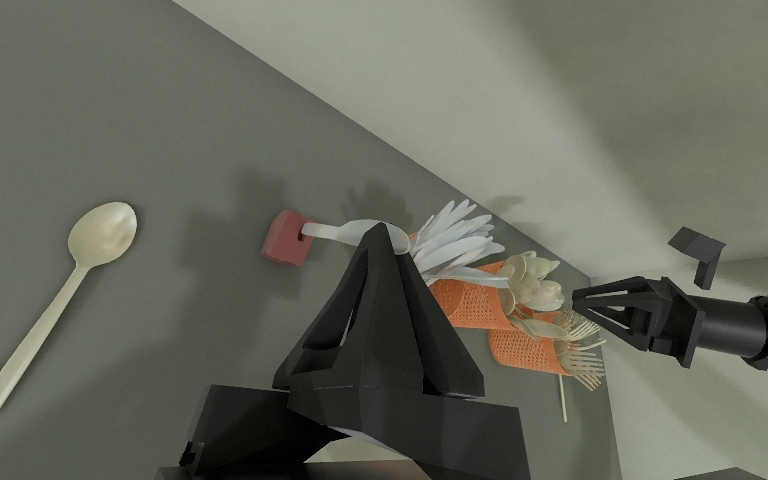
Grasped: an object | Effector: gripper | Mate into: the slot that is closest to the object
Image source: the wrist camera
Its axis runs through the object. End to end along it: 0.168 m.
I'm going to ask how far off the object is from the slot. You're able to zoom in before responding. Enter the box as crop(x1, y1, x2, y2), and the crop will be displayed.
crop(260, 180, 360, 280)
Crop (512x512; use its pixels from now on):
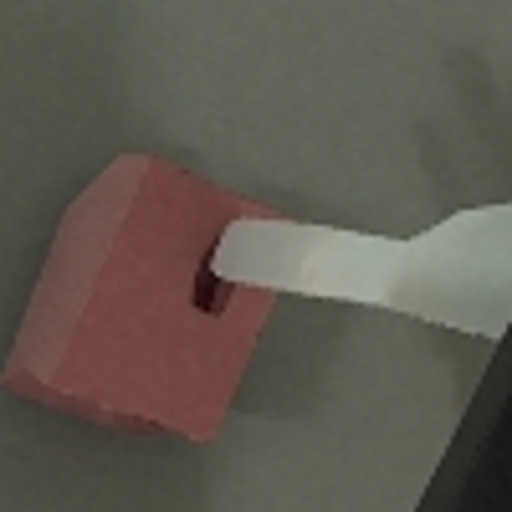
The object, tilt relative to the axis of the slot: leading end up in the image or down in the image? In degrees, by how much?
1° down
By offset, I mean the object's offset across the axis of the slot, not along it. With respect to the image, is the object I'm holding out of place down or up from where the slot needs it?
up
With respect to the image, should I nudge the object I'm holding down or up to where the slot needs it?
down
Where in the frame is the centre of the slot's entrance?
(219, 270)
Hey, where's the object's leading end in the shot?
(224, 247)
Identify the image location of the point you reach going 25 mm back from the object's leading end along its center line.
(263, 253)
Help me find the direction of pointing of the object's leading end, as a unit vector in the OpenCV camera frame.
[-0.51, -0.08, 0.86]
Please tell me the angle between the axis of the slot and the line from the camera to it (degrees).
15
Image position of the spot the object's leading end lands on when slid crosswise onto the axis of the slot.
(223, 270)
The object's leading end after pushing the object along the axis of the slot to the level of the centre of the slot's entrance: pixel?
(221, 246)
